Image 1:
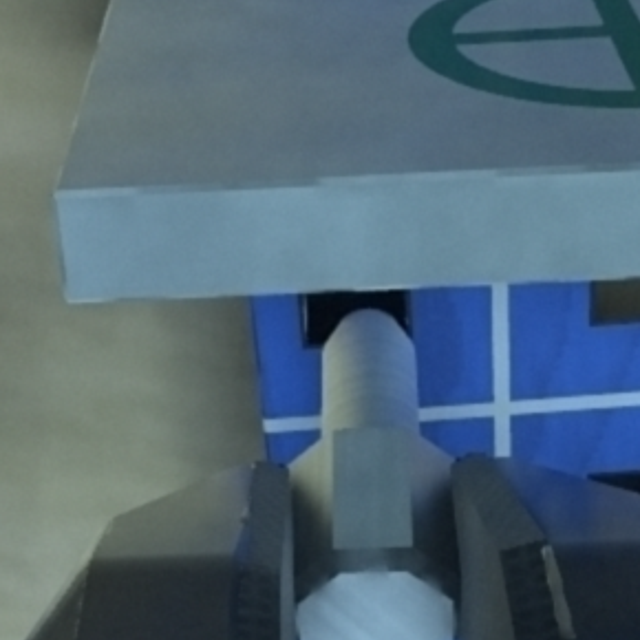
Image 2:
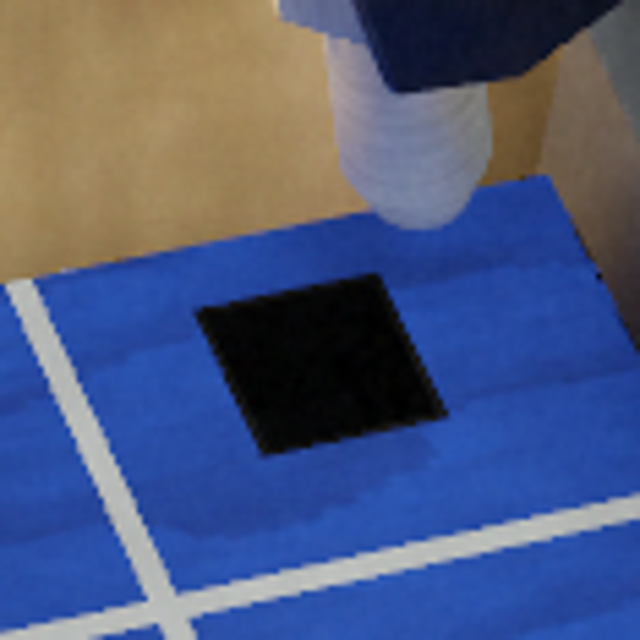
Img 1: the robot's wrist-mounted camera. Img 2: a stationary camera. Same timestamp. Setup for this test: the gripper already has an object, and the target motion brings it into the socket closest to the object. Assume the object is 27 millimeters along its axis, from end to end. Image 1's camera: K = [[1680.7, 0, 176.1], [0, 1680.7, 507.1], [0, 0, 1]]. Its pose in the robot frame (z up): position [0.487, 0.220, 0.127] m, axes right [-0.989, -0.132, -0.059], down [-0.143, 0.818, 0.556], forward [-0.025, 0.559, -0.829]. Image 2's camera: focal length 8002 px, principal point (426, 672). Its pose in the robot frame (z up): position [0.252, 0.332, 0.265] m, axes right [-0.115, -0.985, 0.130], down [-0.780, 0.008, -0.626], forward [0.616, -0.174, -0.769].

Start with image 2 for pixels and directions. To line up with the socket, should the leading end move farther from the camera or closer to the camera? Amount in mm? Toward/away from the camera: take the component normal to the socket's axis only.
0.6 mm closer

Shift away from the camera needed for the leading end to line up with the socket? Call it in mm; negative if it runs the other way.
-0.6

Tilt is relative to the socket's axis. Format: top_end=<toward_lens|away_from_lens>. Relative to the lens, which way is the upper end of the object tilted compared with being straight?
top_end=toward_lens

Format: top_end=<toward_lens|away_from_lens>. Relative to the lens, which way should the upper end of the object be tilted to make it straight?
top_end=away_from_lens

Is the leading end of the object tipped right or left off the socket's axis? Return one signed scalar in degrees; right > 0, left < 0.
11

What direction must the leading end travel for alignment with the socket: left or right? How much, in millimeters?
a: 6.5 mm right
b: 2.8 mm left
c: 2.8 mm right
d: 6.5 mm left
b

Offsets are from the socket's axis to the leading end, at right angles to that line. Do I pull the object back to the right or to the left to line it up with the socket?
left
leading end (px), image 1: (367, 329)
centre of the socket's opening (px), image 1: (354, 295)
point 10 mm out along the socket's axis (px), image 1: (357, 359)
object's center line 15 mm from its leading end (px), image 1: (371, 480)
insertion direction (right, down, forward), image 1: [0.06, -0.56, 0.83]
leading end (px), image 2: (420, 195)
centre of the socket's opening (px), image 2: (320, 363)
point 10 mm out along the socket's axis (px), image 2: (349, 206)
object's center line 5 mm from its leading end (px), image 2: (411, 117)
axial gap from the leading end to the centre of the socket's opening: 10.8 mm
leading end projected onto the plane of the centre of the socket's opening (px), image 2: (387, 366)
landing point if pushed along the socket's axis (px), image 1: (362, 262)
